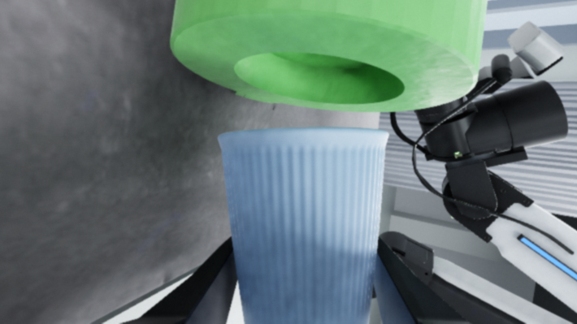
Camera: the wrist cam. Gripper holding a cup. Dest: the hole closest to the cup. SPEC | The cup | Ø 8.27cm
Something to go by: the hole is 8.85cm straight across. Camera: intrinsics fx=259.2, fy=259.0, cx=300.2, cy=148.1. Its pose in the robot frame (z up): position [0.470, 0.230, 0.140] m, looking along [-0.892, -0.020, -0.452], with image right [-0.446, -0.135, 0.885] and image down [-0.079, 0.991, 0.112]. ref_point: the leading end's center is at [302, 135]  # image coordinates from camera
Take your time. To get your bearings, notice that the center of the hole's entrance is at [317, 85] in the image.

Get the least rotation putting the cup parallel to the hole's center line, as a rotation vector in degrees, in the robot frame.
[-8, 0, -3]
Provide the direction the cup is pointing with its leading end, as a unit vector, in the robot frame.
[0.06, -0.99, -0.14]
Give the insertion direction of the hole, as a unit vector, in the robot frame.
[0.00, -1.00, 0.00]
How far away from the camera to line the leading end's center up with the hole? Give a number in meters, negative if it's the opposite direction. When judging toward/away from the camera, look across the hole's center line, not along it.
0.0089
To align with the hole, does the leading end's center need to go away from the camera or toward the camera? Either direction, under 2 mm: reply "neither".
Away
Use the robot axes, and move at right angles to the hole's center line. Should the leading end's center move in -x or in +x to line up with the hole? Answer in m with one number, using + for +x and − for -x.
-0.0098
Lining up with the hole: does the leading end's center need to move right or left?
Right
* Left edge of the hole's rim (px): [237, 75]
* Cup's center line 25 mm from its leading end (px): [303, 184]
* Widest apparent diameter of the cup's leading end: 171 px
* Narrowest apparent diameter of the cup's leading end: 14 px
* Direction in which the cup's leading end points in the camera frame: [-0.02, -1.00, 0.03]
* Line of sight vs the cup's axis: 86°
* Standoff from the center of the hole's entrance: 0.0286 m
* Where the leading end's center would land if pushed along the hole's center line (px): [310, 79]
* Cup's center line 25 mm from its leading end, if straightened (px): [296, 184]
